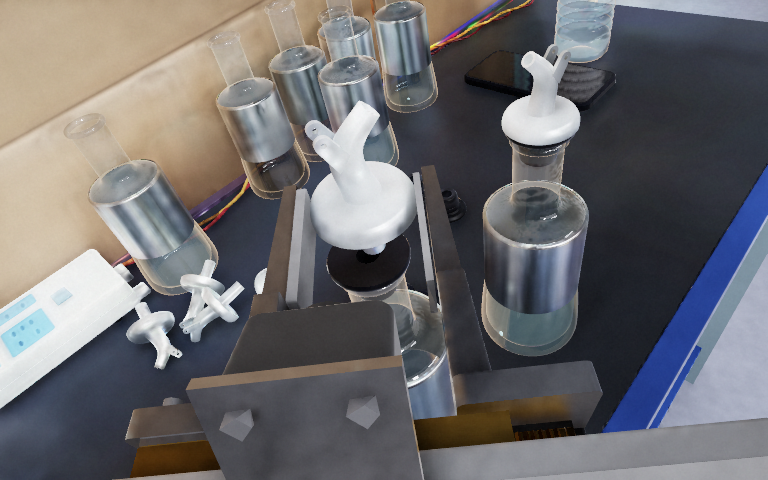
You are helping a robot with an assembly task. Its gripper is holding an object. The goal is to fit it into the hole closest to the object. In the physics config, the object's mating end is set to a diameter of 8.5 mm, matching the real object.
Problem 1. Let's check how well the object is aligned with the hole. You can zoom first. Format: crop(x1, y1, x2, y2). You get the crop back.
crop(300, 160, 460, 320)
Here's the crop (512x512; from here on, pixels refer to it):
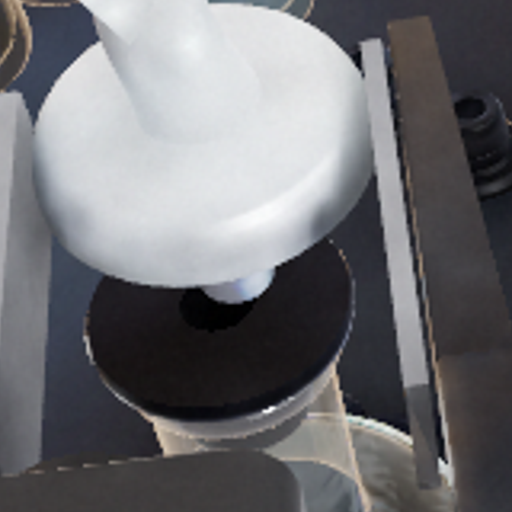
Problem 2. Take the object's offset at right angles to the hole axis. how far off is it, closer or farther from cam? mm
closer, 10 mm
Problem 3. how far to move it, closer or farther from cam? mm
farther, 10 mm
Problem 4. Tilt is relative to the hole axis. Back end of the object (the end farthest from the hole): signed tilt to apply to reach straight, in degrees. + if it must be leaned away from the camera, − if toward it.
4°
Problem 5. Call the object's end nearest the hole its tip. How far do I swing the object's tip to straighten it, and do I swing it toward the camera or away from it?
4°, toward the camera
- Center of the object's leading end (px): (237, 276)
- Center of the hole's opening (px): (217, 302)
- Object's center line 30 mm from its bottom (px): (185, 75)
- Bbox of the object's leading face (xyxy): [199, 247, 274, 305]
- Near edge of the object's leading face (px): (245, 304)
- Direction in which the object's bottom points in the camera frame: [0.15, 0.65, 0.74]
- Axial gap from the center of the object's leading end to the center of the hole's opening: 13 mm
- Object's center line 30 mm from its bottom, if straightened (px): (178, 63)
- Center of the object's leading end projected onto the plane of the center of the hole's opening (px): (258, 353)
